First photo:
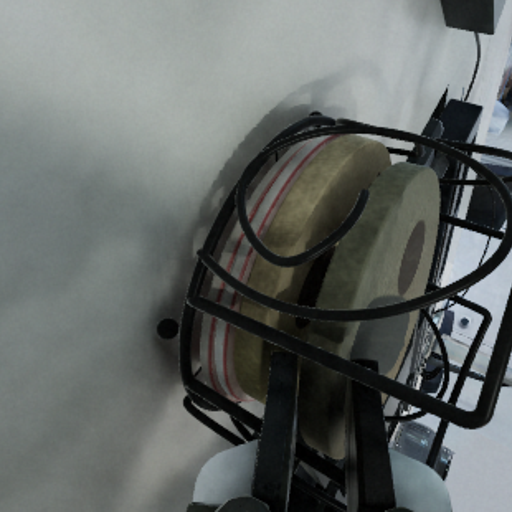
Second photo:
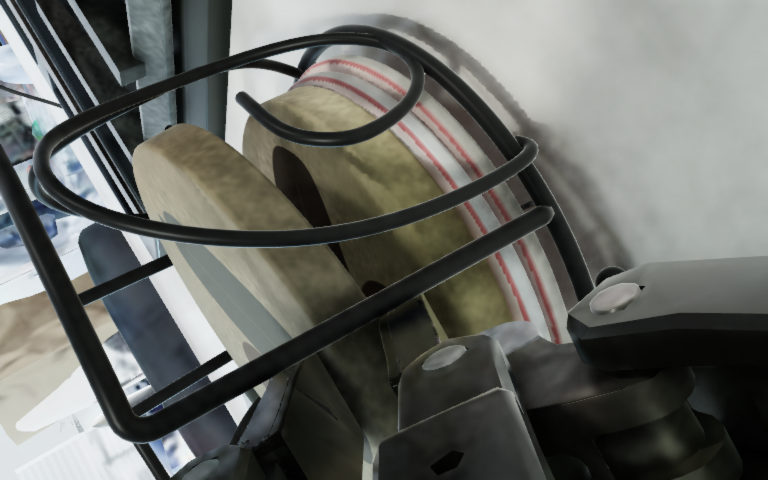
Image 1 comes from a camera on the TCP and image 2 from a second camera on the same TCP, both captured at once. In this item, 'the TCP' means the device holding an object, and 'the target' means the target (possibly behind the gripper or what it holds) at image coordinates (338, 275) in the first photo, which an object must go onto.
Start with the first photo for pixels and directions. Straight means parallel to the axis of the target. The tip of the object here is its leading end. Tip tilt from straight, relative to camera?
4° away from the camera.
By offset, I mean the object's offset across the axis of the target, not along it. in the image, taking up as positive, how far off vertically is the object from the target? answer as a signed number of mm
-4.2 mm
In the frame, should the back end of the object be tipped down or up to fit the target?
down
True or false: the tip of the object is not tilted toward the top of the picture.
True
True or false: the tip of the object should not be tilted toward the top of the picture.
False
